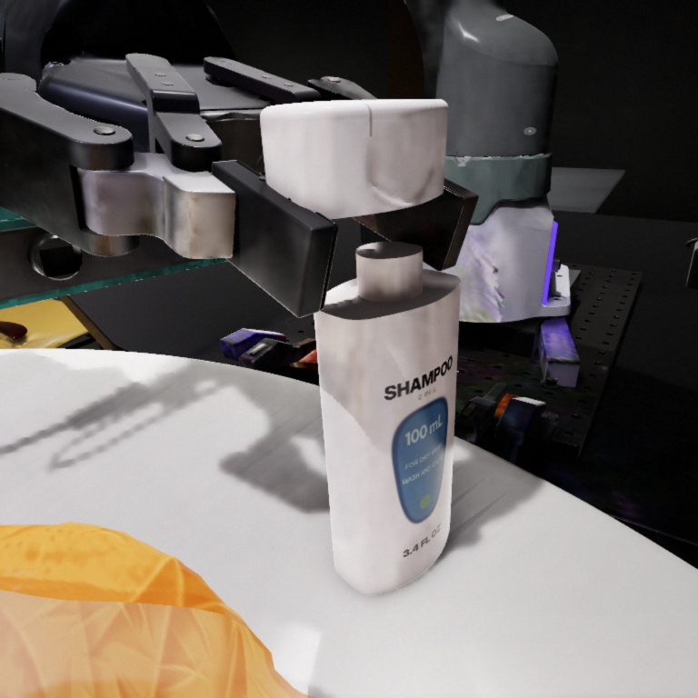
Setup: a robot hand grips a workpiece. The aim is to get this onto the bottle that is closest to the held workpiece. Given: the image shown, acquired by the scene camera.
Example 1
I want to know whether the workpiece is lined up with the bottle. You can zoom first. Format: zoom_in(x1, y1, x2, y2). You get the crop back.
zoom_in(250, 80, 510, 340)
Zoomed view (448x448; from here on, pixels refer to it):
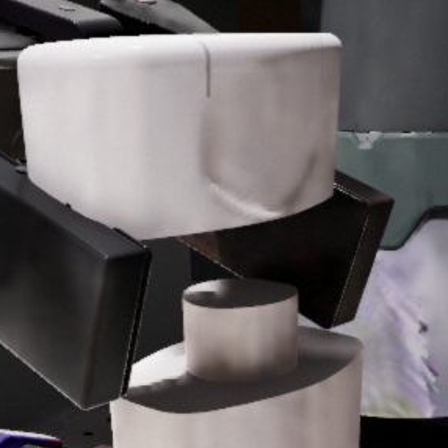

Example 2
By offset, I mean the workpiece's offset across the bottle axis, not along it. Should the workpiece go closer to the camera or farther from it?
Farther

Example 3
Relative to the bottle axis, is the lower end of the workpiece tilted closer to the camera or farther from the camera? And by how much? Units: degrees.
1.9° farther

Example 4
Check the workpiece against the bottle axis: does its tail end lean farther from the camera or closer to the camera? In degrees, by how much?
1.9° closer
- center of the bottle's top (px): (239, 291)
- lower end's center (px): (190, 206)
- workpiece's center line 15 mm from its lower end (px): (188, 90)
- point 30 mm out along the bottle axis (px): (235, 83)
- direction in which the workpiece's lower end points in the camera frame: [0.02, 0.89, 0.45]

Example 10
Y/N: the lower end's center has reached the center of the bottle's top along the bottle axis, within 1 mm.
no
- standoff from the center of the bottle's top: 15 mm
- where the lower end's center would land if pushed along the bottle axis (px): (194, 309)
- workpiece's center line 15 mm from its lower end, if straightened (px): (185, 90)
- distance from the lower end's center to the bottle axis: 12 mm
